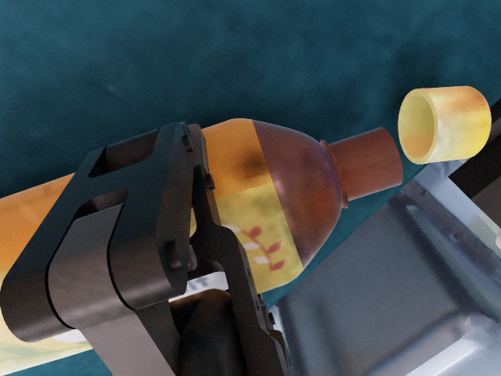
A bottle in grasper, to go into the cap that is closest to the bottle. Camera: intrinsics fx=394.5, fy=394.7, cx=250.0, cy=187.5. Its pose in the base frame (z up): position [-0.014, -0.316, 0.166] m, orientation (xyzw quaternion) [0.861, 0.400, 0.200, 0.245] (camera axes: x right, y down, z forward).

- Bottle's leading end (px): (389, 156)
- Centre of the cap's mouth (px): (416, 127)
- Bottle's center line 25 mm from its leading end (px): (331, 175)
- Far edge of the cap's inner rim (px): (400, 129)
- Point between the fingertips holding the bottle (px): (205, 200)
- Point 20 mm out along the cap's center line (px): (370, 131)
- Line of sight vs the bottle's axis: 73°
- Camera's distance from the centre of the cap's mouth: 18.0 cm
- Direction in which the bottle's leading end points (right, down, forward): [0.95, -0.32, -0.05]
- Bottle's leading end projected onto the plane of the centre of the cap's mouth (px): (419, 153)
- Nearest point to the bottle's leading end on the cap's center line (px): (386, 129)
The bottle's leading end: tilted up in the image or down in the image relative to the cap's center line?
Up
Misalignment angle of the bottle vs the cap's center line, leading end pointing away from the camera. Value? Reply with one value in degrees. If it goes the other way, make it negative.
-8
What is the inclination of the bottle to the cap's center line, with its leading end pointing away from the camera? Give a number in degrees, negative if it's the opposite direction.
-8
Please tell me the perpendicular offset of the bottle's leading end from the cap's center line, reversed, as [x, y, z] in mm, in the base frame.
[-7.0, 5.1, -6.8]
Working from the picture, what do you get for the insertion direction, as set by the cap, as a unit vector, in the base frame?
[0.59, 0.81, 0.00]
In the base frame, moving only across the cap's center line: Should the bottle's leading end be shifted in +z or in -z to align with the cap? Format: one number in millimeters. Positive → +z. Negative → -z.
-6.8
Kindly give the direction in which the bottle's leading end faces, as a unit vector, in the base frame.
[0.35, 0.94, 0.00]
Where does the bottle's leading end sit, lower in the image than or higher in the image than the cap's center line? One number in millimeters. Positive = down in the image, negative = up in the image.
10.9
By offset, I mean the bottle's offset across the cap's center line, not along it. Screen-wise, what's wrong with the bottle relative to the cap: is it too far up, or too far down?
It's too far down on the screen.
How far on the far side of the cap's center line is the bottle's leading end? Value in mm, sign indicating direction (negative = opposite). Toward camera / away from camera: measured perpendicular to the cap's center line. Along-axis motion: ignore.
-1.2
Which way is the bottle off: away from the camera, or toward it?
toward
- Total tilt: 16°
